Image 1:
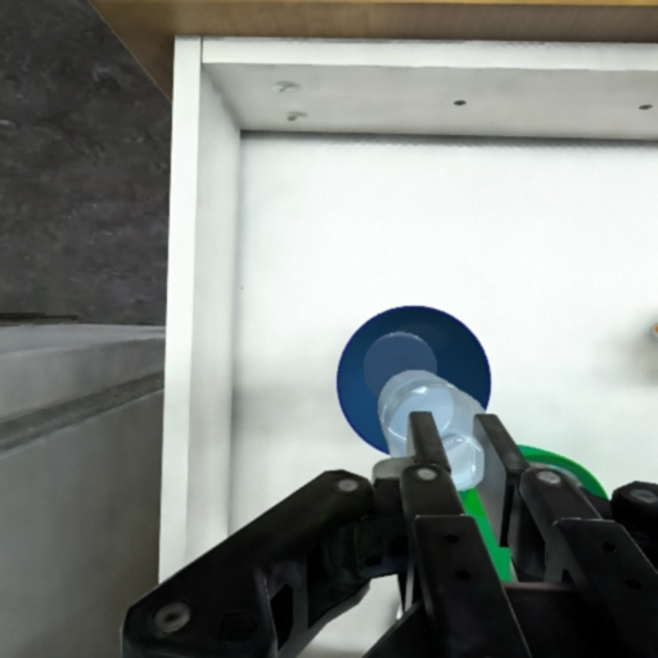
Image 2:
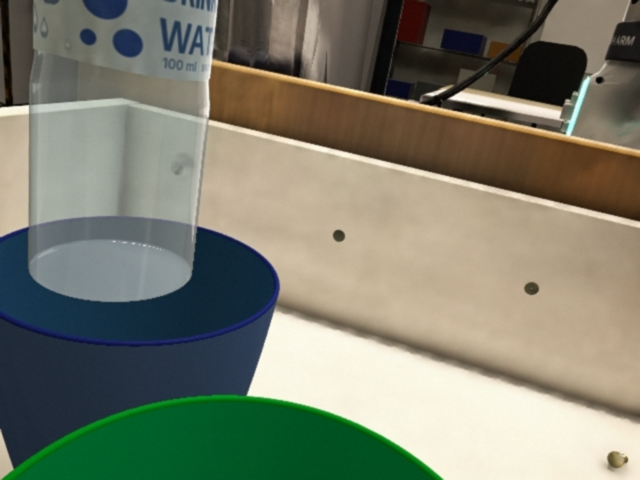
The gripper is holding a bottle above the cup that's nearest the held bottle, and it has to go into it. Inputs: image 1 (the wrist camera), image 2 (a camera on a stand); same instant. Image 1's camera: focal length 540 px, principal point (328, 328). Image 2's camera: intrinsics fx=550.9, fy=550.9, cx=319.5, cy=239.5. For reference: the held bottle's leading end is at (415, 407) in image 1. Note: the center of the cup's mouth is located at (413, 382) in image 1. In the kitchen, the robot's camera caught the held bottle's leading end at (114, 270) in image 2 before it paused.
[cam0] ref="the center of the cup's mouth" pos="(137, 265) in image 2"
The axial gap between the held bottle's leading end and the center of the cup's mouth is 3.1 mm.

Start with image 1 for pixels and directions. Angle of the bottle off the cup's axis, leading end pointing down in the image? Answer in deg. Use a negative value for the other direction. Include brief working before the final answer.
Leading end at (415, 407)
50 mm back along its center line: (428, 424)
If it were straight, that would be at (429, 426)
The difference has a component of 2.1 px up in the image
At about 2.46 px/mm, that's 2.1 / 2.46 = 0.9 mm
Its tail end leans asin(0.9 / 50) = 1° that way, so its leading end points down in the image
Answer: 1
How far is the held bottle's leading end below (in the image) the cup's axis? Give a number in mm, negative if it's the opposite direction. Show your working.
Leading end at (415, 407), cup at (413, 382)
Gap along the axis ≈ 3.1 mm
Pushed straight in, it lands at (414, 406)
Its miss has a component of 23.6 px down in the image
Scale that way ≈ 1.98 px/mm
Offset = 23.6 / 1.98 = 11.9 mm
Answer: 11.9
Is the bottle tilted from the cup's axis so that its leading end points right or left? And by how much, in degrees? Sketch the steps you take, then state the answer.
Leading end at (415, 407)
50 mm back along its center line: (428, 424)
If it were straight, that would be at (429, 426)
The difference has a component of 1.2 px left
At about 2.48 px/mm, that's 1.2 / 2.48 = 0.5 mm
Its tail end leans asin(0.5 / 50) = 1° that way, so its leading end points right
Answer: 1 degree right
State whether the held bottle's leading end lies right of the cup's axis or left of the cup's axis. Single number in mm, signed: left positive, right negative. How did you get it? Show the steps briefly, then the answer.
Leading end at (415, 407), cup at (413, 382)
Gap along the axis ≈ 3.1 mm
Pushed straight in, it lands at (414, 406)
Its miss has a component of 1.4 px right
Scale that way ≈ 2.0 px/mm
Offset = 1.4 / 2.0 = 0.7 mm
Answer: -0.7
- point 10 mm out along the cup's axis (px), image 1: (415, 384)
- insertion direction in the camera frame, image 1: [0.04, -0.01, 1.00]
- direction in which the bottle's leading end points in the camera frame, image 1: [0.05, 0.00, 1.00]
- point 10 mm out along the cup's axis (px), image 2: (139, 231)
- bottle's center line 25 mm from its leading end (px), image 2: (119, 173)
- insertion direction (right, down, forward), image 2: [-0.18, 0.92, 0.34]
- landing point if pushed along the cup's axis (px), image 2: (113, 282)
